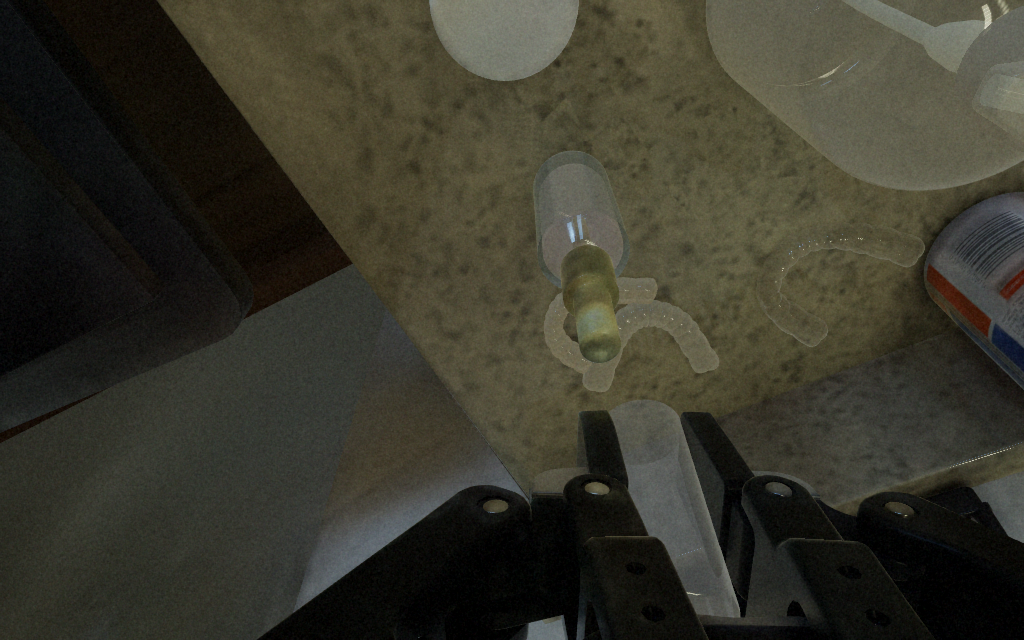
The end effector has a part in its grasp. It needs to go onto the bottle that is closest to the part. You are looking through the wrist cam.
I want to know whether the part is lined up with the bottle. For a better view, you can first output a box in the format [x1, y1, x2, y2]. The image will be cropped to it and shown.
[420, 260, 790, 630]
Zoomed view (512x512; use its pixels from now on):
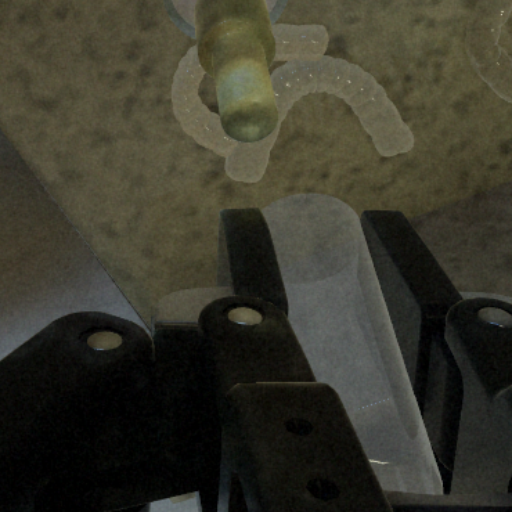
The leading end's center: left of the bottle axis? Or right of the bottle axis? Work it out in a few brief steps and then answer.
Leading end at [303, 239], bottle at [250, 121]
Gap along the axis ≈ 31.4 mm
Pushed straight on, it lands at [281, 138]
Its miss has a component of 27.0 px right
Scale that way ≈ 4.84 px/mm
Offset = 27.0 / 4.84 = 5.6 mm
So: right
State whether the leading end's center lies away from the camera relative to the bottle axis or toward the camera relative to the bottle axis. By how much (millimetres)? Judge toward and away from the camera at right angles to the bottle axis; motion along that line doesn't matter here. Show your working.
Leading end at [303, 239], bottle at [250, 121]
Gap along the axis ≈ 31.4 mm
Pushed straight on, it lands at [281, 138]
Its miss has a component of 22.6 px away from the camera
Scale that way ≈ 3.91 px/mm
Offset = 22.6 / 3.91 = 5.8 mm
So: away, 5.8 mm
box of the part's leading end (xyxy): [244, 193, 363, 283]
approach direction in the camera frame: [0.01, -0.53, 0.85]
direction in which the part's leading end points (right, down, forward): [0.01, -0.50, 0.87]
